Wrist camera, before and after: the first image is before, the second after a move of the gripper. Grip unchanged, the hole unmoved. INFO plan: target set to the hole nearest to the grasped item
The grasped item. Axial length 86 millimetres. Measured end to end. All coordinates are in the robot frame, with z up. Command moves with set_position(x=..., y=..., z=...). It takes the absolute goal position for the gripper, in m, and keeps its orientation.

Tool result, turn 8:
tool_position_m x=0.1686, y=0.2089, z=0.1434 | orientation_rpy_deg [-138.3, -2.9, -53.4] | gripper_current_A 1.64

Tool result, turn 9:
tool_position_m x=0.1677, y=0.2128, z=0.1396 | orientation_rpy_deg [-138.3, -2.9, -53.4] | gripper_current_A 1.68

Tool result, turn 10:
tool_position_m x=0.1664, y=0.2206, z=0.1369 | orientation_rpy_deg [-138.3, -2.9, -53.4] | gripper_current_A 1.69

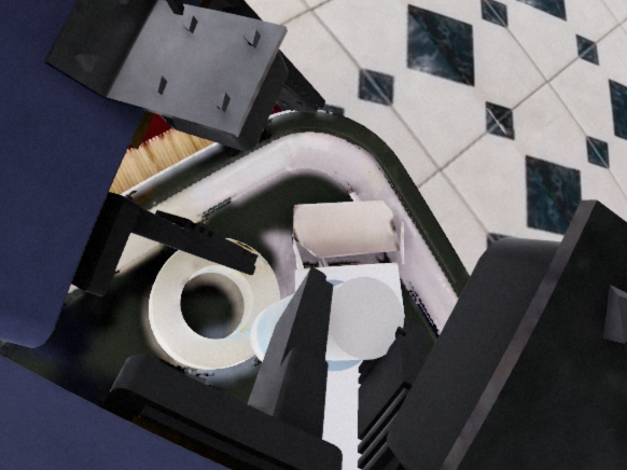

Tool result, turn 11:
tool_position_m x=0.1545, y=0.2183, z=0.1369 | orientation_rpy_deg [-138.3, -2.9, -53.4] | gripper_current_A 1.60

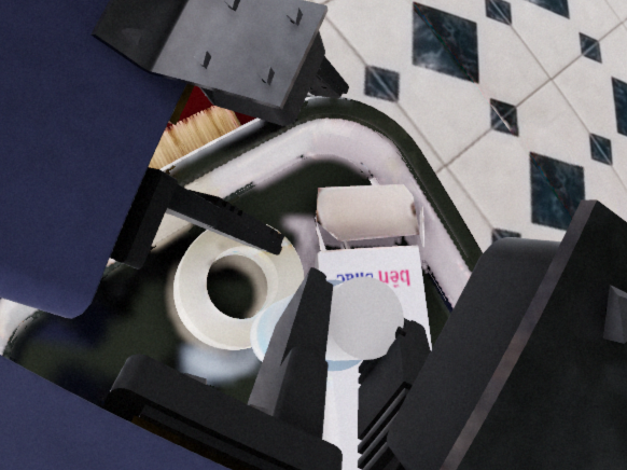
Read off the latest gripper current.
1.60 A

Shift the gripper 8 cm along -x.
set_position(x=0.0745, y=0.2183, z=0.1369)
